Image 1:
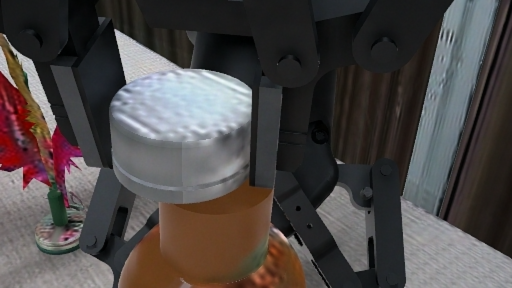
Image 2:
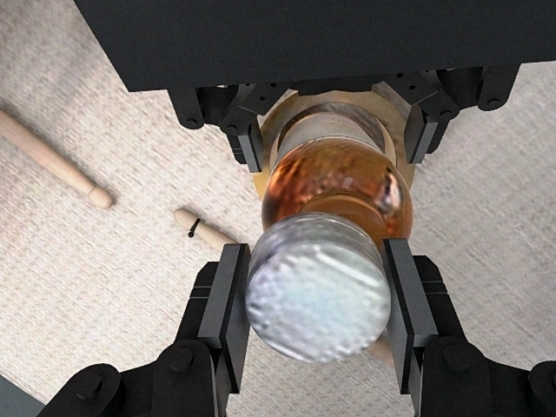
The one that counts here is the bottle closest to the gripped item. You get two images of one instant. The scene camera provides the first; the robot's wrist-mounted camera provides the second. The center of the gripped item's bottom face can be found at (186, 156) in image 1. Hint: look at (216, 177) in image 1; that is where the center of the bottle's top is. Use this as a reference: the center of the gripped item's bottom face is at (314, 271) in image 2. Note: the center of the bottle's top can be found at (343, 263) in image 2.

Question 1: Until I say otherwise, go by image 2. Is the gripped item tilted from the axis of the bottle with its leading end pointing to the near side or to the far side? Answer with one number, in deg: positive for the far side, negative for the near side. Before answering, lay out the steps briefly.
If it were straight, the gripped item would be seen about 28° from end-on
It's seen about 32° from end-on
Its back end leans 32 - 28 = 4° to the far side, so its leading end points to the near side
=> -4
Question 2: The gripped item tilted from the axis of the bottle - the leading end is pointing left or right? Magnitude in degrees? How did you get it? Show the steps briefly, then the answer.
Leading end at (314, 271)
10 mm back along its center line: (314, 290)
If it were straight, that would be at (314, 288)
The difference has a component of 0.5 px right
At about 3.49 px/mm, that's 0.5 / 3.49 = 0.1 mm
Its back end leans asin(0.1 / 10) = 1° that way, so its leading end points left
=> left, 1 degree
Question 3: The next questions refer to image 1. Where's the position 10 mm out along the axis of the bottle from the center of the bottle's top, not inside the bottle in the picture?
(216, 148)
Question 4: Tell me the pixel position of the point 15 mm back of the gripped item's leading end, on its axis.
(183, 112)
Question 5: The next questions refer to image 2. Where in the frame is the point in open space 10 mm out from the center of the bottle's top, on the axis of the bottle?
(345, 279)
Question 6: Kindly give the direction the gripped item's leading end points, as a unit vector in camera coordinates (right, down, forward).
[0.08, -0.39, 0.92]
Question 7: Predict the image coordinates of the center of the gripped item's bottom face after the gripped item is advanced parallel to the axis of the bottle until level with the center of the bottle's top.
(315, 263)
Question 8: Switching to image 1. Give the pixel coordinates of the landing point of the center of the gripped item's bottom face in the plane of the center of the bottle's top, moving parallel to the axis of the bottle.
(186, 173)
